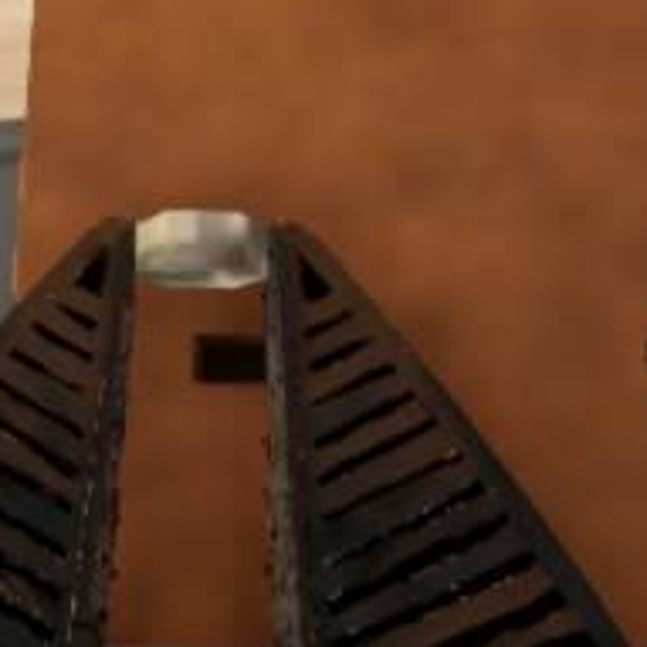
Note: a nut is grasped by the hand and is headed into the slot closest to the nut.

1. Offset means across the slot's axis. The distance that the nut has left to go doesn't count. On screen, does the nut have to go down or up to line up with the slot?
Down
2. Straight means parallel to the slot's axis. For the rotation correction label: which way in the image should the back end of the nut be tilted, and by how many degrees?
Left, 10.7°
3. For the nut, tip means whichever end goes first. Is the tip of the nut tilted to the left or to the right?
The tip is tilted to the left.
